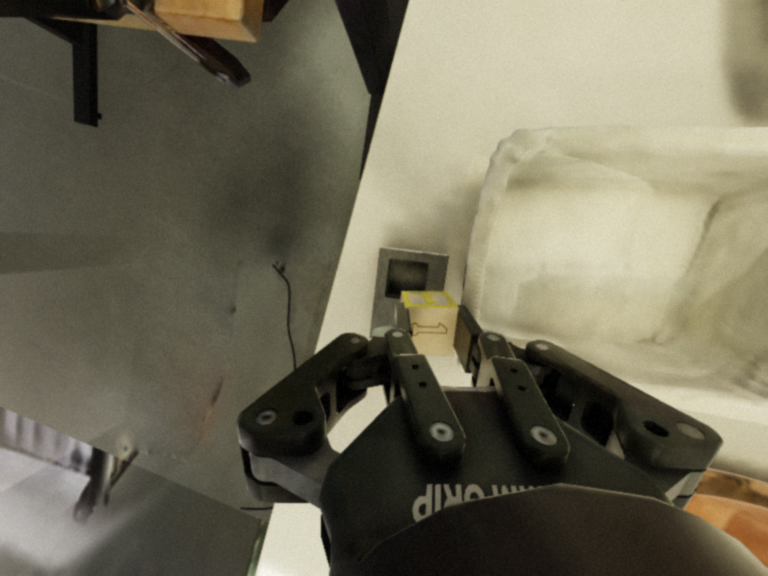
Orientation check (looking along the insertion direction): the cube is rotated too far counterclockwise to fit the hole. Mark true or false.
True

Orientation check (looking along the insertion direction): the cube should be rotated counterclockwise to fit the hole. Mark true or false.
False

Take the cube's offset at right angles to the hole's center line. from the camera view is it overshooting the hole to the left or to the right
to the right

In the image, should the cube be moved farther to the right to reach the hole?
No

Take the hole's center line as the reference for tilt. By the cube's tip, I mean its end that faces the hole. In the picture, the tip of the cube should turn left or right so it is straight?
right

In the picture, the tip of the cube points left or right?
left

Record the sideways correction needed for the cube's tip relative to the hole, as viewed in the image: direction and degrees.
Right, 9.0°

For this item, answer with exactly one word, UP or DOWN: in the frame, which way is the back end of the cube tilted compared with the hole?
DOWN

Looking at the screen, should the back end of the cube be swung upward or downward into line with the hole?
upward

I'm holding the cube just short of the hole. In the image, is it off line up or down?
down

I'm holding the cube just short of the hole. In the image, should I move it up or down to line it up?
up

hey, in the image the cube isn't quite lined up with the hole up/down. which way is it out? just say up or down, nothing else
down
